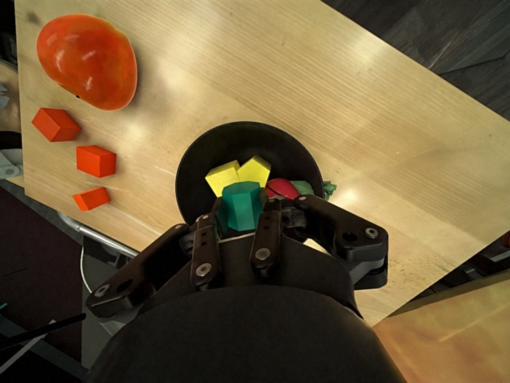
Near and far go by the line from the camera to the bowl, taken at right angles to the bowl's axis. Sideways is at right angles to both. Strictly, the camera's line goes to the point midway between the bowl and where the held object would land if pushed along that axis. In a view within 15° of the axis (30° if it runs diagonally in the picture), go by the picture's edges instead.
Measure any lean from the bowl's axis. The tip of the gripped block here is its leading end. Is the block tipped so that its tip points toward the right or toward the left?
Its tip points toward the left.

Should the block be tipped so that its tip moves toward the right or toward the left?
Its tip should move toward the right.

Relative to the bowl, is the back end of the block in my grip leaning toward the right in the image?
Yes

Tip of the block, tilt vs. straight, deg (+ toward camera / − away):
-5°

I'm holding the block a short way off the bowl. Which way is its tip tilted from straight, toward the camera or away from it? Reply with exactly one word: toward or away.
away

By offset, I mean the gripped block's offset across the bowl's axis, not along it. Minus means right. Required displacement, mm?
-4 mm

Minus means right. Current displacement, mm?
4 mm

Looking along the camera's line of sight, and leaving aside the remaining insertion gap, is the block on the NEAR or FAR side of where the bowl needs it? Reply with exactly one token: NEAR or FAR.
NEAR
